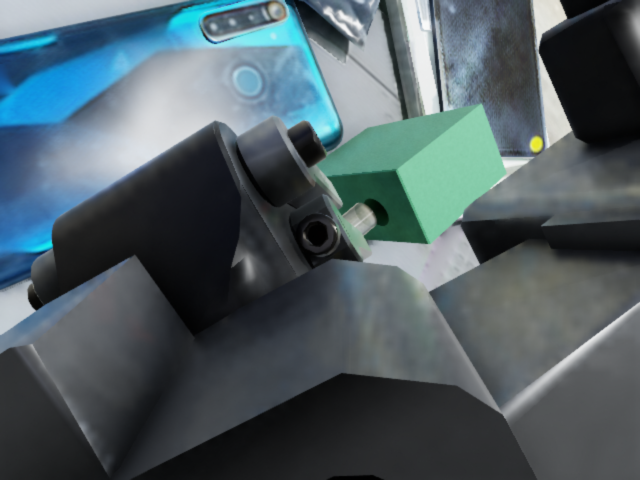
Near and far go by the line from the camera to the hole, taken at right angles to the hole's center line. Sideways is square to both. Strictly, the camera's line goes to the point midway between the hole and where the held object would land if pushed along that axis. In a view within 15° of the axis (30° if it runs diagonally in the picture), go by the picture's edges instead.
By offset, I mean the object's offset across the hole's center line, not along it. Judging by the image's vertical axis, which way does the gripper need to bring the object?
Down
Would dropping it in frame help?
Yes
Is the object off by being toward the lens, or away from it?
Away from the lens, 2.1 mm.
